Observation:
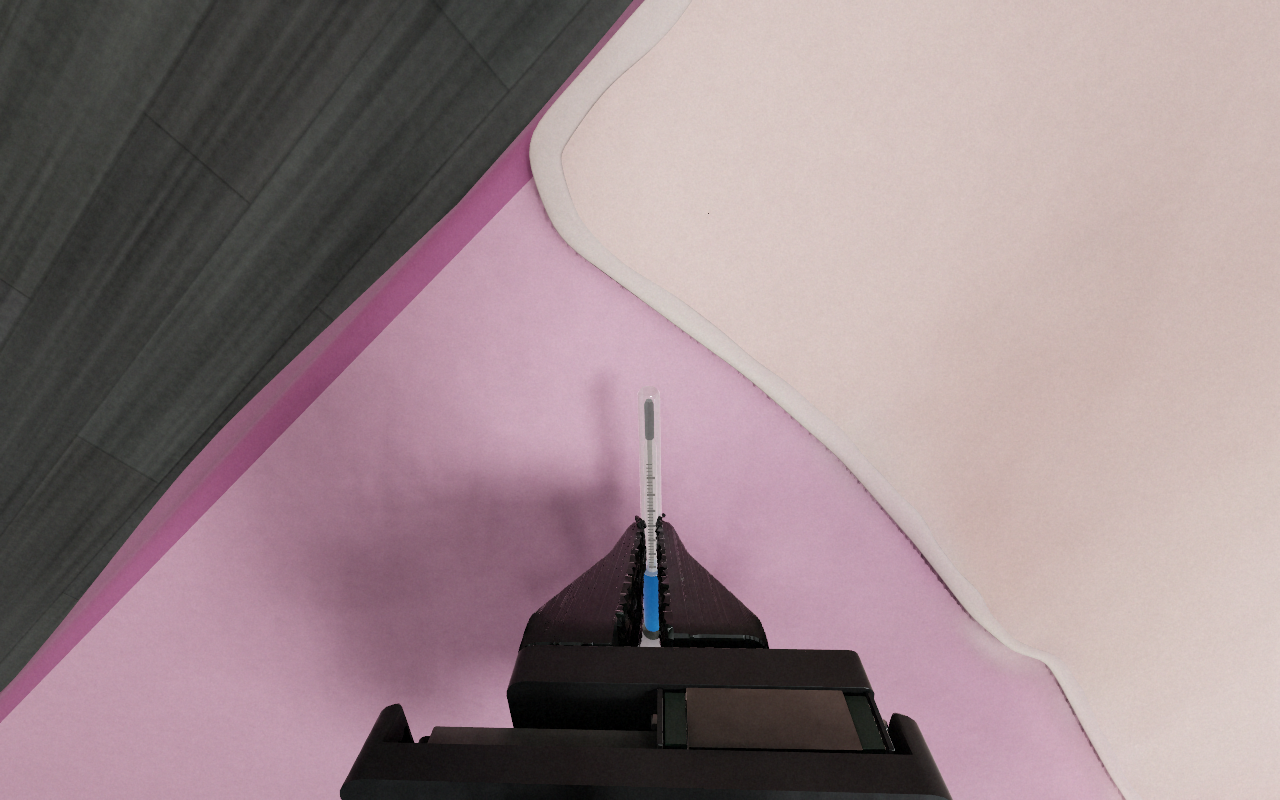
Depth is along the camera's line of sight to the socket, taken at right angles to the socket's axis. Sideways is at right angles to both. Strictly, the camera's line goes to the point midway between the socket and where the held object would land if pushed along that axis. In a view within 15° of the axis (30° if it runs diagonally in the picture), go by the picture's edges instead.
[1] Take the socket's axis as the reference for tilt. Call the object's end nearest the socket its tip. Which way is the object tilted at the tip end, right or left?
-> Right
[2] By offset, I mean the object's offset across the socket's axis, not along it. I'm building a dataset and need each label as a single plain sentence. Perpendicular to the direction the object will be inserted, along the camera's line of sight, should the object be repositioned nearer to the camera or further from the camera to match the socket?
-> It should be repositioned nearer to the camera.
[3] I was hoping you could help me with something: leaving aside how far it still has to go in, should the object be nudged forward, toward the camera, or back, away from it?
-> forward
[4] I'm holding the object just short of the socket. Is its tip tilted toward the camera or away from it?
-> Toward the camera.
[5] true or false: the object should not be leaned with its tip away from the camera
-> false
